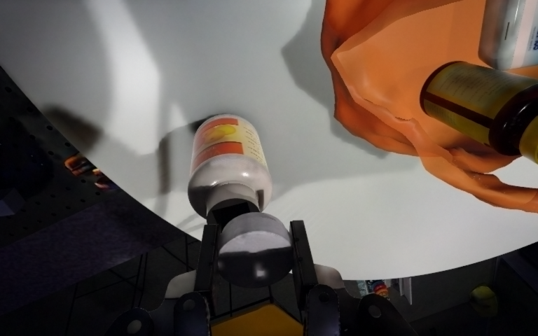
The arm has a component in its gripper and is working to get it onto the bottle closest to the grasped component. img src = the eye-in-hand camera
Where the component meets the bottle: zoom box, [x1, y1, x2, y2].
[170, 160, 320, 310]
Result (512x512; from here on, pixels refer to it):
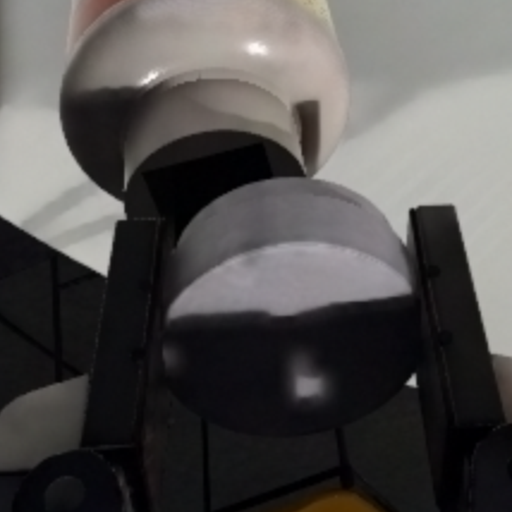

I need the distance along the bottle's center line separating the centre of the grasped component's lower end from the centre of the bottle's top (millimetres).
17

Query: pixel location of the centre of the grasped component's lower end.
(287, 267)

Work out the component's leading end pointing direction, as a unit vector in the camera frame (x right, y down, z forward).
[-0.10, -0.48, 0.87]

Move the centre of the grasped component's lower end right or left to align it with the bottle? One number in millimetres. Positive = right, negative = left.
-10

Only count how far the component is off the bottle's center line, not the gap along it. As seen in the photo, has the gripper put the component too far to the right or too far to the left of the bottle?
It has put it too far to the right.

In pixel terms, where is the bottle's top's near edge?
(207, 130)

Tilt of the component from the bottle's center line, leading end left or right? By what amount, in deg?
3.7° right

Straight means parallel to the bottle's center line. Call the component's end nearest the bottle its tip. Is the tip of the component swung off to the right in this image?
Yes.

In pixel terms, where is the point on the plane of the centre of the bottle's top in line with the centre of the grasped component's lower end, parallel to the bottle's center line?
(274, 191)

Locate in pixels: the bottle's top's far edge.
(227, 260)

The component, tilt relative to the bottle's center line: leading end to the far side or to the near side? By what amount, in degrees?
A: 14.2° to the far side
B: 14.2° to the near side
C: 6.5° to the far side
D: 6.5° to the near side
C

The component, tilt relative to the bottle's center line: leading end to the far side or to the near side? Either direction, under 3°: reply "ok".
Far side

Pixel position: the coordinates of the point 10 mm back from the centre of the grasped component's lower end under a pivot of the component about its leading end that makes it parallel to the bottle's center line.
(295, 319)

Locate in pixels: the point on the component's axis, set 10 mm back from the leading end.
(291, 314)

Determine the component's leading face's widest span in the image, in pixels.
227

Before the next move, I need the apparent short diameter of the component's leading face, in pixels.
169

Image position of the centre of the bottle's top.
(217, 199)
